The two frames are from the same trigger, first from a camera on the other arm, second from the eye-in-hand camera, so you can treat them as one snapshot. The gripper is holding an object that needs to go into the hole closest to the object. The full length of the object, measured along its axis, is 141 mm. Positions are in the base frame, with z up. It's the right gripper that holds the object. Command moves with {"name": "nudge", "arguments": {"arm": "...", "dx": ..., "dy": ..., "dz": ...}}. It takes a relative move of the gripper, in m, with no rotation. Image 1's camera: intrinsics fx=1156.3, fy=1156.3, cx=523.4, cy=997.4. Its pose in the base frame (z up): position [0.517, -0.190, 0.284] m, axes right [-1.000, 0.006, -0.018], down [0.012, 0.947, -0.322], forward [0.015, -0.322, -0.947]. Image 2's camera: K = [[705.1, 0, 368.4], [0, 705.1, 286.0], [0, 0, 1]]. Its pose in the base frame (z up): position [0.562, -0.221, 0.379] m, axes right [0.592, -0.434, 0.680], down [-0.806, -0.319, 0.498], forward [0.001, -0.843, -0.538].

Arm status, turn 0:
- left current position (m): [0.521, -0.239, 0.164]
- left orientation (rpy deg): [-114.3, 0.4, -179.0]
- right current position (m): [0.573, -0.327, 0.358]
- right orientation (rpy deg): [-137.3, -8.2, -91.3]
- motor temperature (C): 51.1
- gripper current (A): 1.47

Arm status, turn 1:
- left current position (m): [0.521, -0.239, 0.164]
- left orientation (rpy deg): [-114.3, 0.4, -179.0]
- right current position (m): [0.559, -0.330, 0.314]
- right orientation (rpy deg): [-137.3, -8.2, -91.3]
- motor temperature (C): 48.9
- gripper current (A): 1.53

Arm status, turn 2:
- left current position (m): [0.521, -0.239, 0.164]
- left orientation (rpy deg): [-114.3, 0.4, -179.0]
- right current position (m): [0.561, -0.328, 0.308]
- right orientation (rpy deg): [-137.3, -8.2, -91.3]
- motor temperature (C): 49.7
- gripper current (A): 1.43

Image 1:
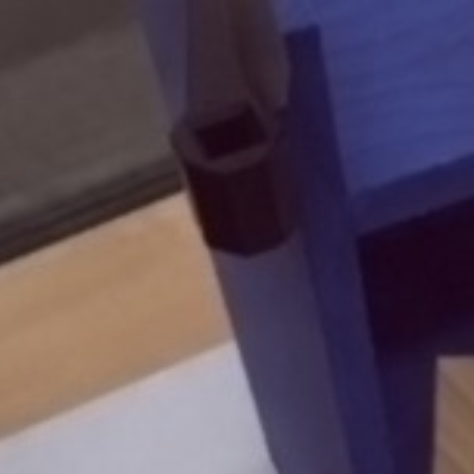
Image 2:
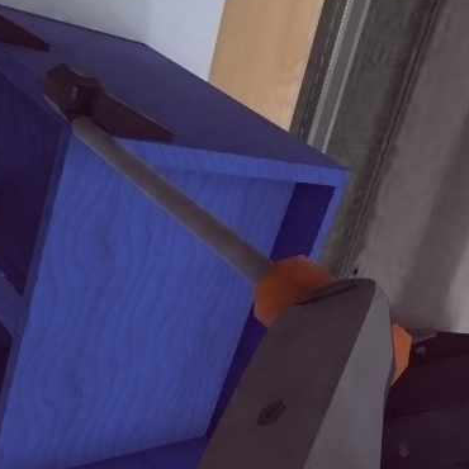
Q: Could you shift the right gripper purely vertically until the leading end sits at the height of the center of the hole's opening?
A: {"name": "nudge", "arguments": {"arm": "right", "dx": 0.000, "dy": 0.000, "dz": -0.002}}

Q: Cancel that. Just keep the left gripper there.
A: {"name": "nudge", "arguments": {"arm": "left", "dx": 0.000, "dy": 0.000, "dz": 0.000}}
